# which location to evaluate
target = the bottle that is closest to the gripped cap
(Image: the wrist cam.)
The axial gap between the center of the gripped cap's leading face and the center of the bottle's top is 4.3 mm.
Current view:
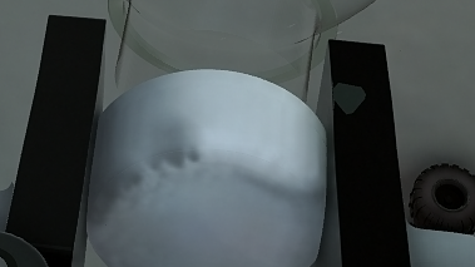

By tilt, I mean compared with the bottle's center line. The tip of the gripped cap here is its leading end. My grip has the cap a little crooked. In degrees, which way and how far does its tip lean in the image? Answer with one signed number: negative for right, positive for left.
5°
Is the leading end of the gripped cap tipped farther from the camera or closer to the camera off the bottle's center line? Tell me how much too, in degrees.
12 degrees farther
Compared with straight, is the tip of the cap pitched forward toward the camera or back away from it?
The tip is pitched back away from the camera.
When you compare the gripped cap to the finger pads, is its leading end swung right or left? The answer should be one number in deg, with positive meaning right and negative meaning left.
-1
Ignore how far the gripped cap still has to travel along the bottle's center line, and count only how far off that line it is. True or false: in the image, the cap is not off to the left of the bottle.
True
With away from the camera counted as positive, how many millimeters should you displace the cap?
-7 mm
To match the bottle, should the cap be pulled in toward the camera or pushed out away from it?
Pulled in
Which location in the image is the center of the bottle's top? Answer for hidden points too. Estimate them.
(210, 89)
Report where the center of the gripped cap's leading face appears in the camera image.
(209, 155)
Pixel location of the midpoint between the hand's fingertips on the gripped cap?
(213, 99)
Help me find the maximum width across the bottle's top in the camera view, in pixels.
194
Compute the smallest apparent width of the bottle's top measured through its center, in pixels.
111
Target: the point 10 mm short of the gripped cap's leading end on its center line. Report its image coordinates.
(207, 221)
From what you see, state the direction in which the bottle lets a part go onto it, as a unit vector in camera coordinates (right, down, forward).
[0.13, -0.73, 0.67]
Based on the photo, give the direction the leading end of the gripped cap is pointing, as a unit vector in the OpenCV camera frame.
[0.01, -0.60, 0.80]
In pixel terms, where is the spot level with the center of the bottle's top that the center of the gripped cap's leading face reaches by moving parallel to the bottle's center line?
(214, 124)
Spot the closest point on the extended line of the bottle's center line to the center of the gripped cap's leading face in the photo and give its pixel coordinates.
(205, 120)
